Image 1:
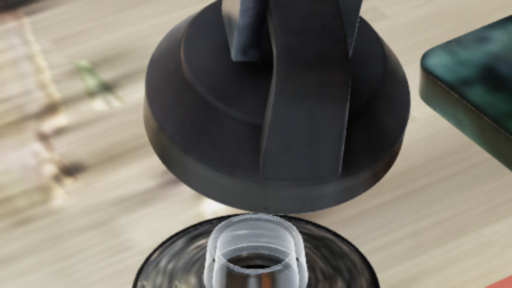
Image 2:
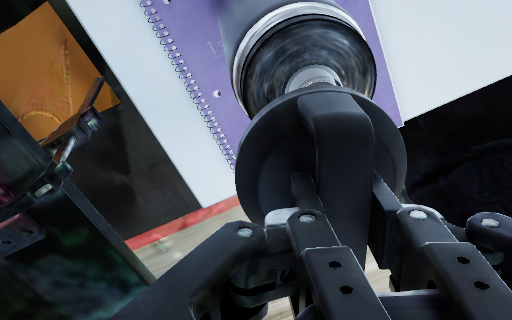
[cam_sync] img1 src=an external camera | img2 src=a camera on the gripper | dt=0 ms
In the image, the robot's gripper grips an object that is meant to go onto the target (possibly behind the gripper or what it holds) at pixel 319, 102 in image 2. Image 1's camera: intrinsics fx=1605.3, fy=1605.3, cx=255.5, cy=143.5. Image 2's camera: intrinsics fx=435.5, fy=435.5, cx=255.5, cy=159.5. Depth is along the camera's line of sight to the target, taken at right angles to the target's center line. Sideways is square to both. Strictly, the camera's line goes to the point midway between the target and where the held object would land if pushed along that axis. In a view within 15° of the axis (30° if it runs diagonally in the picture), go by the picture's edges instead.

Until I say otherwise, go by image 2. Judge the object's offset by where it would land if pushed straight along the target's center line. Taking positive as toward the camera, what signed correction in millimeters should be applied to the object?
+11.0 mm
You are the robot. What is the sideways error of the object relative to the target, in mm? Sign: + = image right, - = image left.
-15.4 mm
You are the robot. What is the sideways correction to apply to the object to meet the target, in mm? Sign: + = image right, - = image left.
+15.4 mm
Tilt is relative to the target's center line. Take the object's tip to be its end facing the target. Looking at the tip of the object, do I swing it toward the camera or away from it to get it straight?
Toward
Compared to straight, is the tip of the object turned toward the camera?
No
